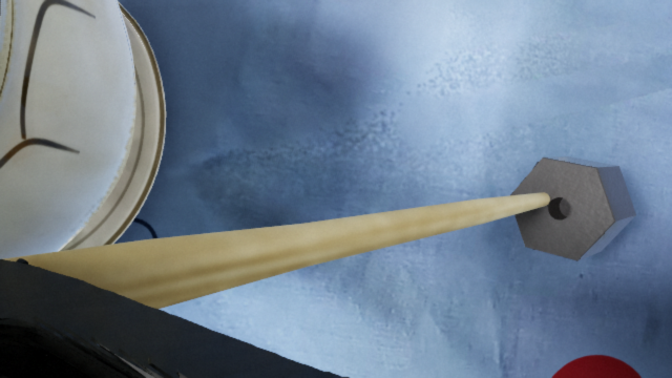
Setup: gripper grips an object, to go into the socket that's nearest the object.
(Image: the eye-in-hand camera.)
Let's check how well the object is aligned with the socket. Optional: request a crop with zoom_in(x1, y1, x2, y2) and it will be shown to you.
zoom_in(480, 140, 590, 250)
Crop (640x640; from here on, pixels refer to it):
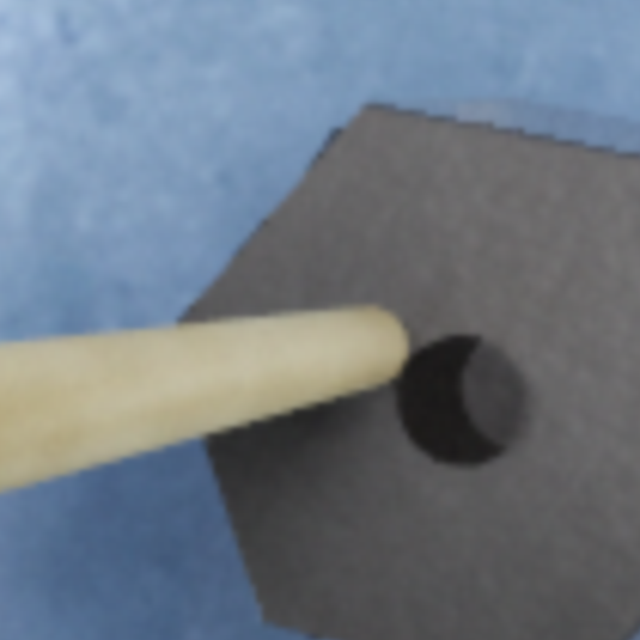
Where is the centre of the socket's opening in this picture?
(462, 401)
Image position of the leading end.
(376, 344)
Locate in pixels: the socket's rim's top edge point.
(448, 336)
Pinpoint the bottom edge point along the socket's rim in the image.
(475, 466)
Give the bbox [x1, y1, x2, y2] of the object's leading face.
[337, 305, 416, 383]
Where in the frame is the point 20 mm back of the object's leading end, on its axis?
(246, 369)
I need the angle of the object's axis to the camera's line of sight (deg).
17
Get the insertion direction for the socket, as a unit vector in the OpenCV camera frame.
[0.57, -0.04, 0.82]
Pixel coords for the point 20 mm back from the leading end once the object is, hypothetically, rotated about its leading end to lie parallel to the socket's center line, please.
(231, 368)
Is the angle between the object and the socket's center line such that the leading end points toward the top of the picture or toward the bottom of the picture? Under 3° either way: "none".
none
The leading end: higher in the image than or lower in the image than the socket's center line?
Higher
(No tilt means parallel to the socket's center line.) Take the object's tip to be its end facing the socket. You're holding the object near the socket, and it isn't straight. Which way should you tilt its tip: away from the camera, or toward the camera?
toward
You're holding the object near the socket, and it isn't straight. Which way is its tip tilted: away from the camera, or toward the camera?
away
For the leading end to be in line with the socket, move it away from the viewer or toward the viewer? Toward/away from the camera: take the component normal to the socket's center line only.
Toward
